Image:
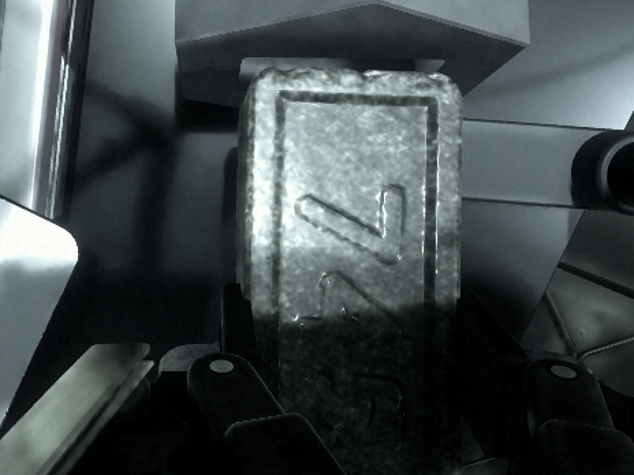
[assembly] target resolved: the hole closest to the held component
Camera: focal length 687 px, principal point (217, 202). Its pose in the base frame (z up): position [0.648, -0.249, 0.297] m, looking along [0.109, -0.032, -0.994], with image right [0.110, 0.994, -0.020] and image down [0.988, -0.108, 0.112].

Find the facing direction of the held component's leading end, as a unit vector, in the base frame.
[-0.97, 0.13, -0.19]
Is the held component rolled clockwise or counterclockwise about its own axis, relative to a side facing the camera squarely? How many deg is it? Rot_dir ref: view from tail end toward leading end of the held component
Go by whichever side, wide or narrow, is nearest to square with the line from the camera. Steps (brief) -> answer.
Across its leading end, its midline runs from (256, 76) to (429, 80)
Square to the camera, that would run from (256, 80) to (434, 76)
So it's rolled about 12° clockwise
Answer: 12 deg clockwise
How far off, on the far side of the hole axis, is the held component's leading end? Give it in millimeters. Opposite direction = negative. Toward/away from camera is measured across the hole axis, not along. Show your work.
Leading end at (343, 78), hole at (334, 76)
Gap along the axis ≈ 4.1 mm
Pushed straight in, it lands at (343, 63)
Its miss has a component of 13.0 px toward the camera
Scale that way ≈ 1.22 px/mm
Offset = 13.0 / 1.22 = 10.7 mm
Answer: -10.7
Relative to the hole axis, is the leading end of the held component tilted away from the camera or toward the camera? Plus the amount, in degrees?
3 deg toward
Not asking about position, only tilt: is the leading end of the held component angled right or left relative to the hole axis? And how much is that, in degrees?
1 deg right
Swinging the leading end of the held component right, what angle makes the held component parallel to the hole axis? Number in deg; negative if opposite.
-1
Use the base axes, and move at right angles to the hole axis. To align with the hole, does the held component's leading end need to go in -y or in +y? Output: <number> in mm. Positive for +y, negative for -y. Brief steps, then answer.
Move right ≈ -2.2 mm, along [0.08, 0.98, 0.15]
Move away from the camera ≈ 10.7 mm, along [0.25, 0.13, -0.96]
y: -2.2 × 0.98 + 10.7 × 0.13 = -0.8 mm
Answer: -0.8
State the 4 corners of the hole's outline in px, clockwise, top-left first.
(239, 57), (449, 59), (416, 93), (236, 90)
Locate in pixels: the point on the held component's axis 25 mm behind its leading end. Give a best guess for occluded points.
(342, 177)
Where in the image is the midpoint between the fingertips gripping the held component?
(341, 315)
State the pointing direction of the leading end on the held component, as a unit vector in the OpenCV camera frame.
[0.02, -1.00, 0.08]
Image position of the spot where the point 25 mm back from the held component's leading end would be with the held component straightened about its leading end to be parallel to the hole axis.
(344, 176)
